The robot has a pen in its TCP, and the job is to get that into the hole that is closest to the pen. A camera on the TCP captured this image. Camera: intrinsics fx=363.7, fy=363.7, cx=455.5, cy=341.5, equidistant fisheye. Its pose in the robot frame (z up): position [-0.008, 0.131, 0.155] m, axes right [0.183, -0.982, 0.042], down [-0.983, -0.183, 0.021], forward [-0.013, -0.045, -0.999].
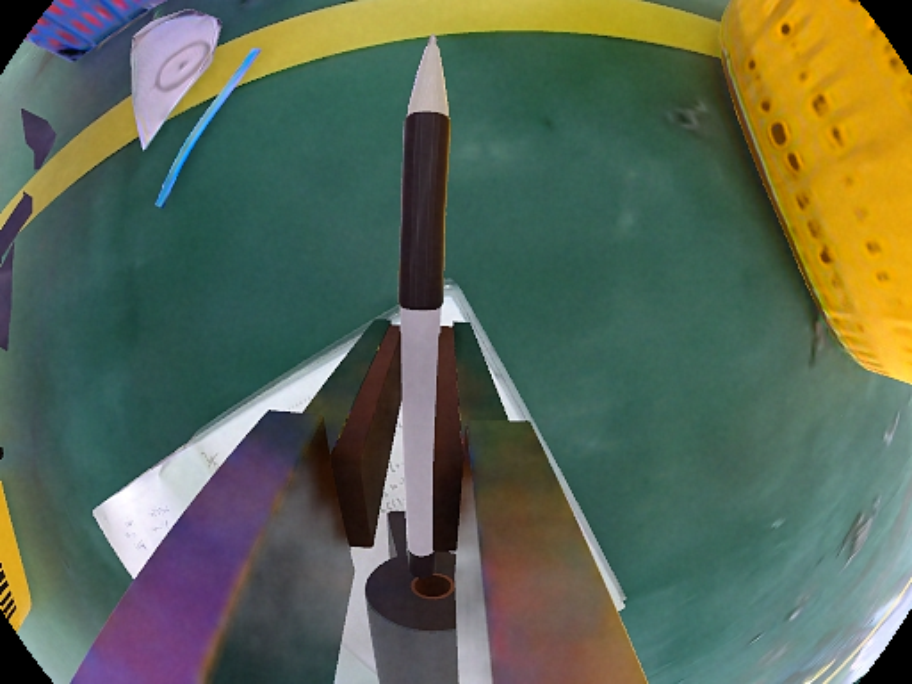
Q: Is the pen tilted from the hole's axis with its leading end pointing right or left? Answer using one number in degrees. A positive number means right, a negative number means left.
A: 0
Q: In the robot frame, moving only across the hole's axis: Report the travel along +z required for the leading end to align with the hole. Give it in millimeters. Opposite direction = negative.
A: -1
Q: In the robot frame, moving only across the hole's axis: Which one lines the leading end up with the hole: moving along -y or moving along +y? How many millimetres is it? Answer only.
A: -y, 3 mm
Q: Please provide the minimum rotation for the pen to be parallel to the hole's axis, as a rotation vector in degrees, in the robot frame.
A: [-3, 16, 1]
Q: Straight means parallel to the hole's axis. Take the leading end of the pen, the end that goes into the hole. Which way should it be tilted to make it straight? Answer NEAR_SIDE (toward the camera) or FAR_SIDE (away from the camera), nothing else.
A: NEAR_SIDE
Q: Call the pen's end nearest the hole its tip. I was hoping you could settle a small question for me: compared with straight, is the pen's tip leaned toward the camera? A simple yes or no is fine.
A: No
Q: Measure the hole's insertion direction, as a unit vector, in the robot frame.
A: [-0.99, -0.17, 0.00]
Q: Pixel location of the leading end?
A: x=422, y=570
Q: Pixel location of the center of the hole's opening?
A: x=432, y=585
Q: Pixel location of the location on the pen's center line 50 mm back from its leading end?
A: x=419, y=436
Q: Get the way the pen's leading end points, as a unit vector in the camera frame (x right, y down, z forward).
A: [-0.04, 0.96, 0.29]
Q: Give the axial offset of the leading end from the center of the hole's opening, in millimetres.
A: 7 mm
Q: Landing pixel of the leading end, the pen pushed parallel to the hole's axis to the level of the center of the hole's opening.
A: x=422, y=586
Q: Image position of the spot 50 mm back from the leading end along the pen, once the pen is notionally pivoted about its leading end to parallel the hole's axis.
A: x=420, y=415
